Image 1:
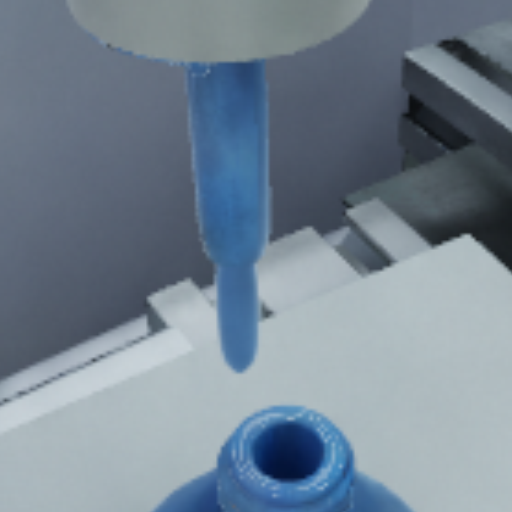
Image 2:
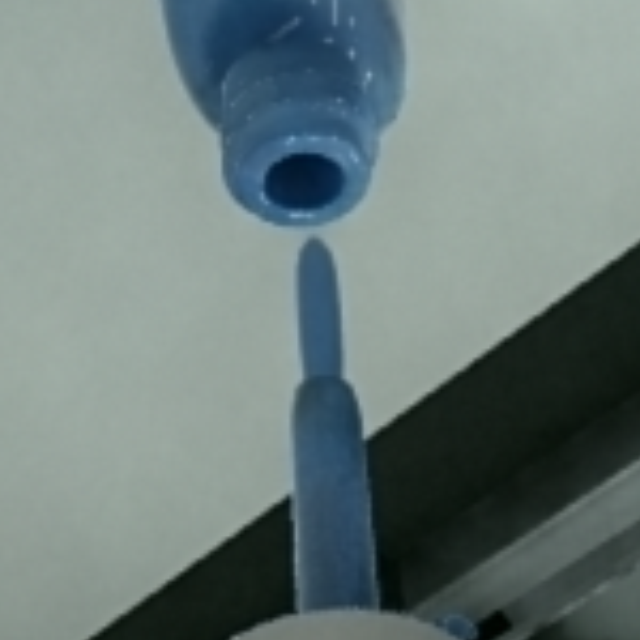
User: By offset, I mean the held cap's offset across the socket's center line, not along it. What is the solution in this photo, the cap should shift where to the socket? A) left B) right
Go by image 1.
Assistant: B
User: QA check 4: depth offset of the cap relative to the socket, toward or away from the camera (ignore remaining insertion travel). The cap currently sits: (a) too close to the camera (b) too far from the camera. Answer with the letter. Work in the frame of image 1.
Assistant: b
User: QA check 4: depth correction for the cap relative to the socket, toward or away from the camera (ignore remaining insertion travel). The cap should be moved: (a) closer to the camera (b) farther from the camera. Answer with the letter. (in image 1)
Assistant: a
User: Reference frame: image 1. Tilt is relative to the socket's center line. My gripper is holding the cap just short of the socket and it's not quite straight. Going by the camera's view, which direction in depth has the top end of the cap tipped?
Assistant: Toward the camera
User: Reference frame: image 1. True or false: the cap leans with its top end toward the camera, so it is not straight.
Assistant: True
